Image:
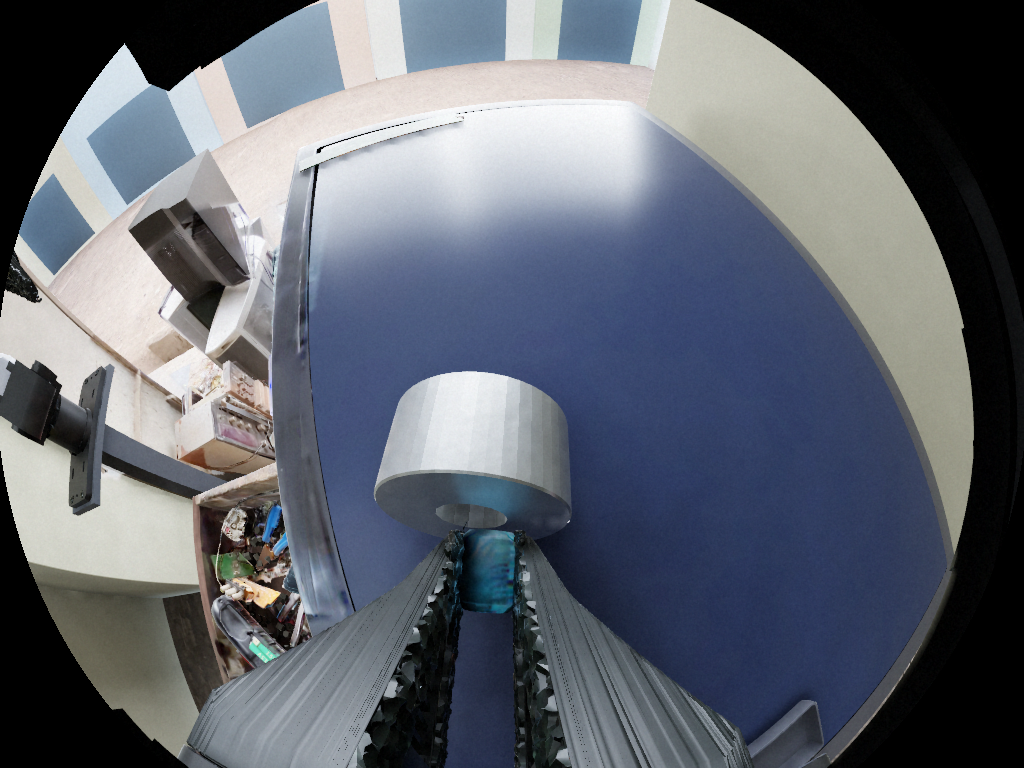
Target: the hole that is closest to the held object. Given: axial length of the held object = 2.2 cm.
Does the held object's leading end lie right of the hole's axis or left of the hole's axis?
right
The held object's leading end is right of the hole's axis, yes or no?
yes
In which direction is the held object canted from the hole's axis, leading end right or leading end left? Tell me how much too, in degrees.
left, 1 deg
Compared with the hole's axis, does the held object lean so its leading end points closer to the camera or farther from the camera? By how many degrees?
closer, 11 deg
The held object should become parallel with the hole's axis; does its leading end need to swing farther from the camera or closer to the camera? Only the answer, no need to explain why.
farther
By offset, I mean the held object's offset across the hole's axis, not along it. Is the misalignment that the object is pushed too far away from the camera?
No
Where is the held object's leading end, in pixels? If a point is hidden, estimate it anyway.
(491, 532)
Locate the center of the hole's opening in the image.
(471, 517)
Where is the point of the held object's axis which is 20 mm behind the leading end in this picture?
(486, 603)
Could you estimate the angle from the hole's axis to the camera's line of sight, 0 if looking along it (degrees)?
71 deg
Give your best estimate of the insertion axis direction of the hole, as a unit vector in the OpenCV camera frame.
[0.05, -0.75, 0.66]
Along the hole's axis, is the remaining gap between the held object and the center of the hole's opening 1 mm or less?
no
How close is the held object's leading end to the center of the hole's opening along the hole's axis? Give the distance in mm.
5.2 mm
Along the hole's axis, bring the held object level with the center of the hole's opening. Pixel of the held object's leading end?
(492, 514)
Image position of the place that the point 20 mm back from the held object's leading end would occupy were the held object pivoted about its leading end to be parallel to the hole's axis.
(486, 603)
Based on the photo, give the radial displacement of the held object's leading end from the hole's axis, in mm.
7.0 mm
